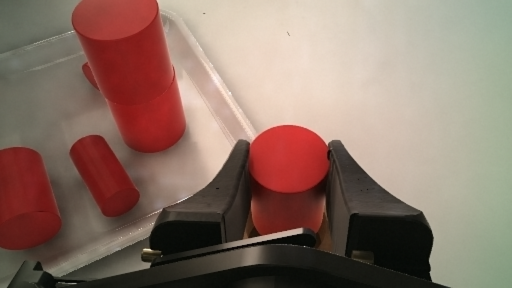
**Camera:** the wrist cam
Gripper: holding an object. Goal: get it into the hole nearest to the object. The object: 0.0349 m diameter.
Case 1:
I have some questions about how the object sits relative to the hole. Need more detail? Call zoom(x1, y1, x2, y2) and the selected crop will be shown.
zoom(190, 98, 380, 288)
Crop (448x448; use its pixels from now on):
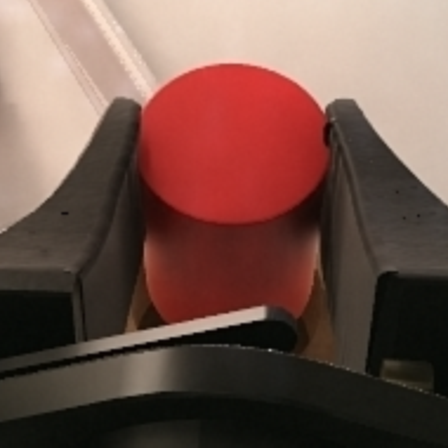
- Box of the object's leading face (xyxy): [146, 202, 312, 349]
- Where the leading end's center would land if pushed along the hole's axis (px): (229, 277)
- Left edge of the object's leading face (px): (146, 268)

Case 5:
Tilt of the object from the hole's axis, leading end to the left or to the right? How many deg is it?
1 deg right

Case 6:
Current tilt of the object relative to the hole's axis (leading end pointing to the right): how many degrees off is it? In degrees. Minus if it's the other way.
1
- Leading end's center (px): (229, 273)
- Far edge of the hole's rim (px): (230, 210)

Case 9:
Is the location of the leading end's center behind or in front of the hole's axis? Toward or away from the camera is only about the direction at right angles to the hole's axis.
Behind
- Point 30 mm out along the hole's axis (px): (229, 219)
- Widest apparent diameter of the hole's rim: 194 px
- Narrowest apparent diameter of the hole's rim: 173 px
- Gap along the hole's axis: 2.0 mm
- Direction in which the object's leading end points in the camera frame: [0.04, 0.60, 0.80]
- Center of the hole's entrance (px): (225, 292)
